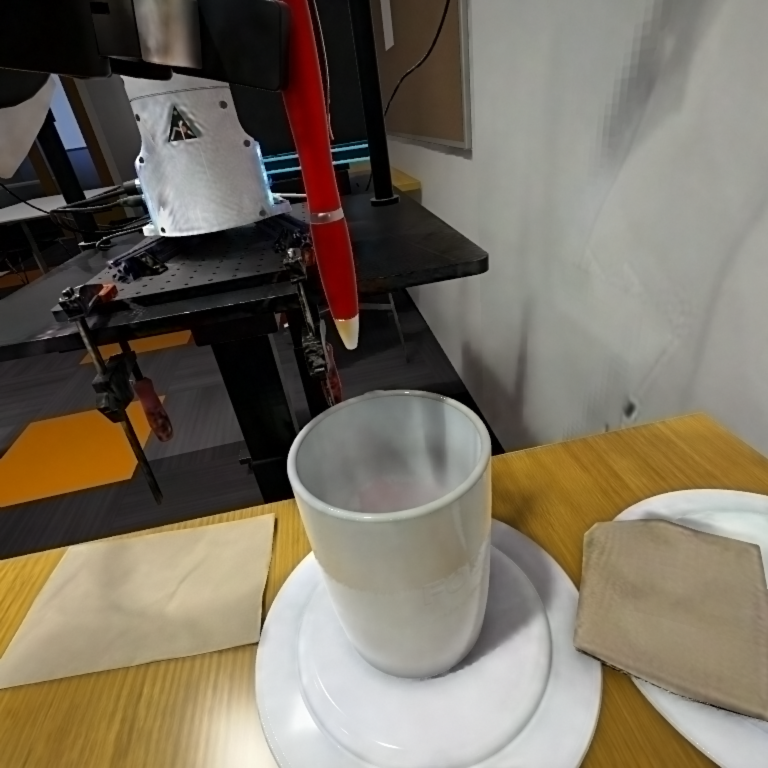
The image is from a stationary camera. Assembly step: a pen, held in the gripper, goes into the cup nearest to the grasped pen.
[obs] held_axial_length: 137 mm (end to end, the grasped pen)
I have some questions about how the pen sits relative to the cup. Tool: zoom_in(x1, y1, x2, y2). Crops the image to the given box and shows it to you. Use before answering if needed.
zoom_in(180, 200, 590, 610)
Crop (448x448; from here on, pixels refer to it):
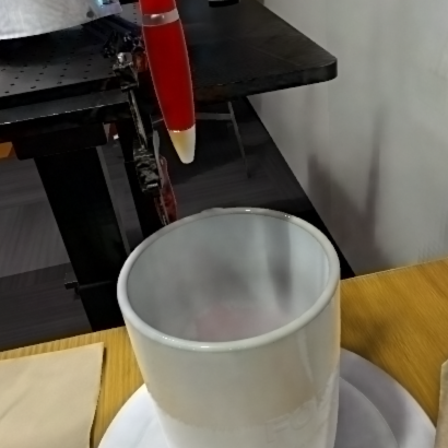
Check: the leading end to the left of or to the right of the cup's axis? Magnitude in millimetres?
8.2 mm left
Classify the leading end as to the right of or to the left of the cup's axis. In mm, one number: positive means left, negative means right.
+8.2
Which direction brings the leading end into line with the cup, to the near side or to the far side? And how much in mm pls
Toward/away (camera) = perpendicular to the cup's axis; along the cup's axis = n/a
8.8 mm to the near side
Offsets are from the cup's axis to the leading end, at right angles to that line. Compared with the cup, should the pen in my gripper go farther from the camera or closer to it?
It should go closer to the camera.
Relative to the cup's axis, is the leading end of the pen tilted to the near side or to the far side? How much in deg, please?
1 deg to the far side
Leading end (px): [187, 161]
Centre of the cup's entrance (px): [226, 265]
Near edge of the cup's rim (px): [241, 338]
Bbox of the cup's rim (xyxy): [125, 211, 330, 341]
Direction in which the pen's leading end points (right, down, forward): [0.14, 0.85, 0.51]
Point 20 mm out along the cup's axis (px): [220, 223]
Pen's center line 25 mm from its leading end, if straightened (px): [176, 97]
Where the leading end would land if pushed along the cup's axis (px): [204, 255]
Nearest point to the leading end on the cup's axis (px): [211, 167]
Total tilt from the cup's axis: 1 deg
